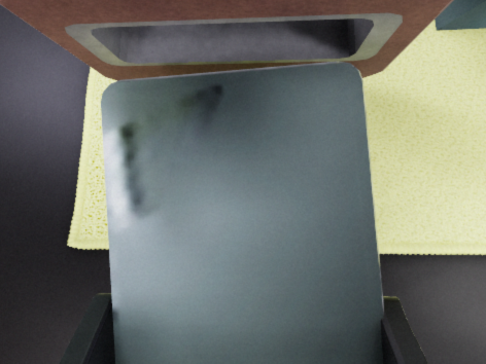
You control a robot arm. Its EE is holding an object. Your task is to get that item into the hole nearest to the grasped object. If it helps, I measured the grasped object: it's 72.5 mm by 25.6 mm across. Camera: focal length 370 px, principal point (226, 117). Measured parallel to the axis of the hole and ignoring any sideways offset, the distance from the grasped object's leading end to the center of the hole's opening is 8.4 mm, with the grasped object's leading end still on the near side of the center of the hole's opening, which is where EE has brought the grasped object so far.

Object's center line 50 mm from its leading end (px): (241, 244)
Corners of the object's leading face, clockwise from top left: (103, 79), (355, 57), (336, 72), (132, 89)
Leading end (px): (229, 75)
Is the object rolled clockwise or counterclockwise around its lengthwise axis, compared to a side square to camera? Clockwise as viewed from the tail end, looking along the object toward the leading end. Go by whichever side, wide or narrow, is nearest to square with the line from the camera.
Counterclockwise
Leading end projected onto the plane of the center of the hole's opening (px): (229, 48)
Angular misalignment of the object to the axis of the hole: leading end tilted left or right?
Left
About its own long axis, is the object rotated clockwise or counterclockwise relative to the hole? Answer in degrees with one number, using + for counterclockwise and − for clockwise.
-1
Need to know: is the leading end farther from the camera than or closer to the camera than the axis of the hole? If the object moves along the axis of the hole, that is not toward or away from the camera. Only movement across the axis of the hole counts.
Farther
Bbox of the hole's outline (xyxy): [84, 17, 379, 63]
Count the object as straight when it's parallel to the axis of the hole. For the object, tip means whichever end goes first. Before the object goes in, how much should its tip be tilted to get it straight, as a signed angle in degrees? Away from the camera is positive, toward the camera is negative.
+8°
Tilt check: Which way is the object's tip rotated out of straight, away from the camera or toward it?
The tip is rotated 8° toward the camera.
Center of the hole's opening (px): (230, 44)
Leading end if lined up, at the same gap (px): (230, 72)
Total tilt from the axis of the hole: 9°
